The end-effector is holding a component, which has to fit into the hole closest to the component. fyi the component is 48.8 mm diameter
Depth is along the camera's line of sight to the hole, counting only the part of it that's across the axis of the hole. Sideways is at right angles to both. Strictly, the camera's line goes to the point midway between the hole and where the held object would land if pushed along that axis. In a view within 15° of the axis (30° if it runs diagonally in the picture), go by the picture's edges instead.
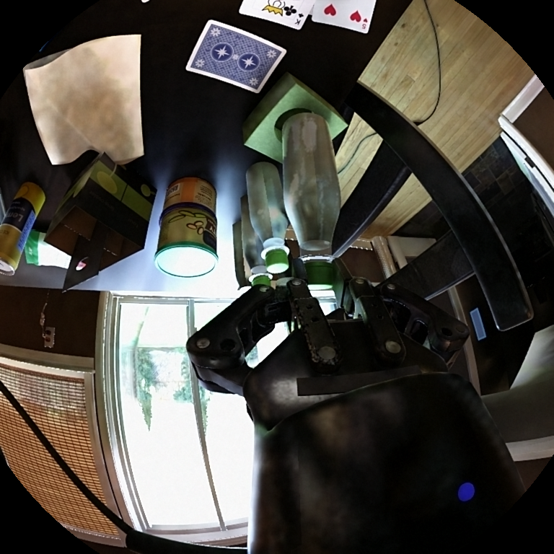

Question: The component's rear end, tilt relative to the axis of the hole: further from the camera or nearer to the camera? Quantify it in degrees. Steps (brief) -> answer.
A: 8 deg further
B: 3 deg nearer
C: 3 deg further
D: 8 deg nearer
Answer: Leading end at x=305, y=130
50 mm back along its center line: x=309, y=164
If it were straight, that would be at x=319, y=156
The difference has a component of 6.0 px further from the camera
At about 0.83 px/mm, that's 6.0 / 0.83 = 7.2 mm
Its rear end leans asin(7.2 / 50) = 8° that way, so its leading end points nearer to the camera
Final answer: A
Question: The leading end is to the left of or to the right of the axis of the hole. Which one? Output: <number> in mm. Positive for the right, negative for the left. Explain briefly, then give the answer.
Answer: Leading end at x=305, y=130, hole at x=297, y=128
Gap along the axis ≈ 7.4 mm
Pushed straight in, it lands at x=304, y=127
Its miss has a component of 6.6 px to the right
Scale that way ≈ 0.93 px/mm
Offset = 6.6 / 0.93 = 7.1 mm
Final answer: 7.1
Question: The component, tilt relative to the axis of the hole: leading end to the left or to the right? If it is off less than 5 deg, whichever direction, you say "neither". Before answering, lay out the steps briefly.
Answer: Leading end at x=305, y=130
50 mm back along its center line: x=309, y=164
If it were straight, that would be at x=319, y=156
The difference has a component of 12.3 px to the left
At about 1.09 px/mm, that's 12.3 / 1.09 = 11.3 mm
Its rear end leans asin(11.3 / 50) = 13° that way, so its leading end points to the right
Final answer: right
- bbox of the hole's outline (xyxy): [274, 107, 320, 146]
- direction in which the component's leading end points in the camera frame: [0.00, -0.98, 0.20]
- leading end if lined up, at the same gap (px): x=299, y=131
